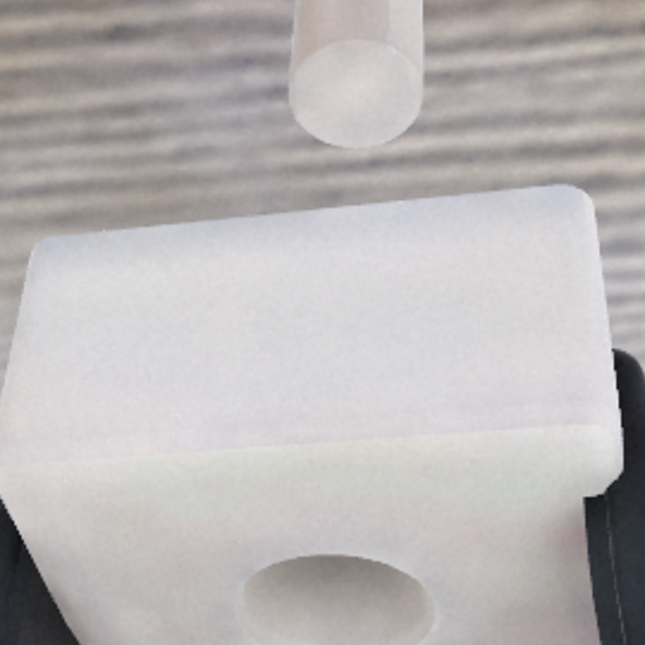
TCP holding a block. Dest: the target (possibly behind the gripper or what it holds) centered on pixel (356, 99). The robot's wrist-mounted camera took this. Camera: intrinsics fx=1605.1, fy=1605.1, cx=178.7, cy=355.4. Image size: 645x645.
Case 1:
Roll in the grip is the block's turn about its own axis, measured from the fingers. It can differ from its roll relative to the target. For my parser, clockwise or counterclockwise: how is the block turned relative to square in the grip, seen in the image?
clockwise

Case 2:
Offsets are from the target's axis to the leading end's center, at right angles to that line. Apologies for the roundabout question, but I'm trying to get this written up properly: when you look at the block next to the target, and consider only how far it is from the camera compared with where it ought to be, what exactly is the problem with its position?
It's too far from the camera

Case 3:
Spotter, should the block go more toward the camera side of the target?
Yes

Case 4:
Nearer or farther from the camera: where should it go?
nearer
